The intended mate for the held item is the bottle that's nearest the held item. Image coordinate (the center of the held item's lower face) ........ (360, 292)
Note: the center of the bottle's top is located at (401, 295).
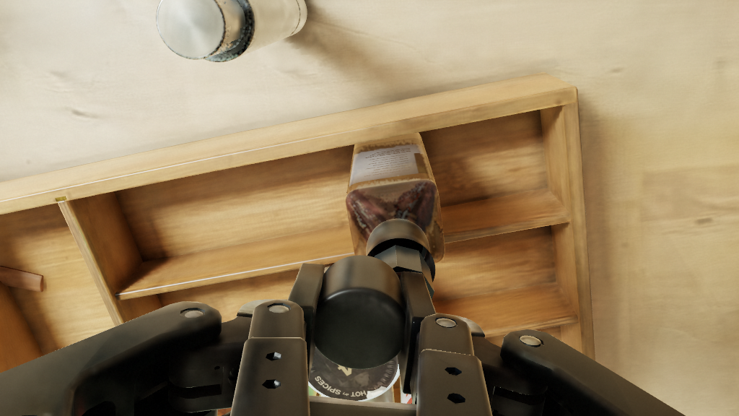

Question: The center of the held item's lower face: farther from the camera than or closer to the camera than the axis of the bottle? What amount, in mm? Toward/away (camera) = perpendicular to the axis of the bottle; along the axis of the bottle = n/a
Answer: 5.8 mm closer

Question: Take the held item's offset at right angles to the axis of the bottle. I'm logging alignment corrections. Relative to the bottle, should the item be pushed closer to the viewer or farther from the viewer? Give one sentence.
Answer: It should be pushed farther from the viewer.

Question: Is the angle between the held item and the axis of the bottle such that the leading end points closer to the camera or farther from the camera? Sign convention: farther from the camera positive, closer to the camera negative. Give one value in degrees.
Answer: 0

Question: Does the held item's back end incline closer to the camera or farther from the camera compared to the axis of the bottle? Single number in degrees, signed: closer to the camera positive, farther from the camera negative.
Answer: 0
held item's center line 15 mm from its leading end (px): (359, 319)
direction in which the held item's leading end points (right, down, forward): [0.00, -0.38, 0.93]
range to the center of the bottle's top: 17.6 cm
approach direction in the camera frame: [0.01, -0.37, 0.93]
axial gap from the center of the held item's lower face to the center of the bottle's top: 7.3 mm
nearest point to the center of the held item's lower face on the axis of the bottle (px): (401, 307)
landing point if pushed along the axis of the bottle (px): (361, 280)
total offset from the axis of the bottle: 14.1 mm
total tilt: 1°
